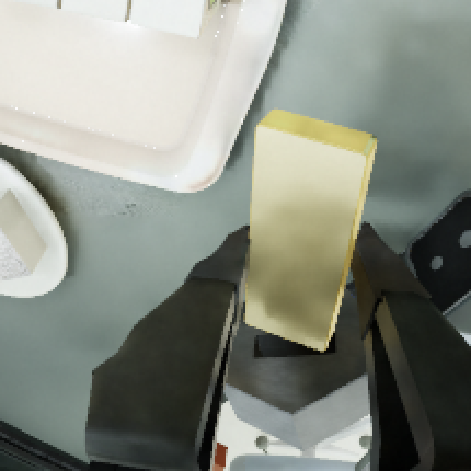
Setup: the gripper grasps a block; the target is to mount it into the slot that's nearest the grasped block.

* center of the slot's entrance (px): [294, 344]
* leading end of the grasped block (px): [289, 327]
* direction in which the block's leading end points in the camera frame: [-0.09, 0.86, 0.50]
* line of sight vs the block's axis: 38°
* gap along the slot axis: 12.9 mm
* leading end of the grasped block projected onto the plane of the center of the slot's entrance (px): [295, 350]
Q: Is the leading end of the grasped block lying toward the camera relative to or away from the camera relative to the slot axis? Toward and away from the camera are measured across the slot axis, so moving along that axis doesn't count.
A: toward
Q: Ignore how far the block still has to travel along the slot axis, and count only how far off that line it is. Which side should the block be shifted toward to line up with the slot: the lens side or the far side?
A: the far side
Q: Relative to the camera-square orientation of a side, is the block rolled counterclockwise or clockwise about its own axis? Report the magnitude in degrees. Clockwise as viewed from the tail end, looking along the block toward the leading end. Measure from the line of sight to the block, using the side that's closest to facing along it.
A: clockwise, 15°
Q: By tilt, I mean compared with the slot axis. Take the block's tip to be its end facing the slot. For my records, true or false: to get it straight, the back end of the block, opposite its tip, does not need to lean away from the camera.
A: False
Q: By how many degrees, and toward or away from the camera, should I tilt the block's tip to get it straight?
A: 5 degrees, toward the camera.
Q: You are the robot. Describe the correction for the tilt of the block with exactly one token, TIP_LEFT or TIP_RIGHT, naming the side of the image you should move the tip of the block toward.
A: TIP_RIGHT
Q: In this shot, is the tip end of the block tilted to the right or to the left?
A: It's tilted to the left.
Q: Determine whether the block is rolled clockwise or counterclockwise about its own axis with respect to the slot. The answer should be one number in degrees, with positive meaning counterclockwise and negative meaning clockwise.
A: -19
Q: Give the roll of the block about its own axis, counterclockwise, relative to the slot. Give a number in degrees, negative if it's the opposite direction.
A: -19
